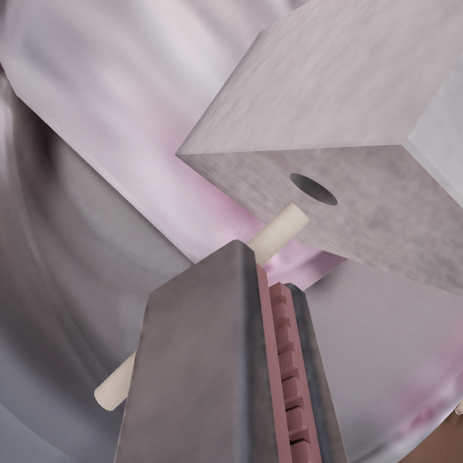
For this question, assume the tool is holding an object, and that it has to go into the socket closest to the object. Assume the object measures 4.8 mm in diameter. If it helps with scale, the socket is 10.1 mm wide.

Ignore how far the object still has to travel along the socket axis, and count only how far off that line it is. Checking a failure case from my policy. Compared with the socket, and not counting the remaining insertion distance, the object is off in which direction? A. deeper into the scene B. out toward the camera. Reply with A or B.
B
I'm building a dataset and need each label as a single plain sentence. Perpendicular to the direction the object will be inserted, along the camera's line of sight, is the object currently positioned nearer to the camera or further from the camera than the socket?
It is positioned nearer to the camera.
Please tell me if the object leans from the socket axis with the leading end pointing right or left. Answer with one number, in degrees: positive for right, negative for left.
13
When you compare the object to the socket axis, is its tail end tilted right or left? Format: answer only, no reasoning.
left
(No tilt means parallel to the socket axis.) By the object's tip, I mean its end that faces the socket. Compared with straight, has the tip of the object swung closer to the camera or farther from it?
closer
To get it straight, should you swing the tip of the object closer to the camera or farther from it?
farther
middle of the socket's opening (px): [313, 189]
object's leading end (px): [299, 211]
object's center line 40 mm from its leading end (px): [136, 368]
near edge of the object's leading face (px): [300, 210]
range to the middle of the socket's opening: 8.1 cm
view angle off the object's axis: 83 degrees
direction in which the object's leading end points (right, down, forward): [0.72, -0.69, -0.02]
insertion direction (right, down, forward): [0.55, -0.83, 0.09]
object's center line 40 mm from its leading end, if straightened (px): [171, 408]
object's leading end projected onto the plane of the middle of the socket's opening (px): [315, 187]
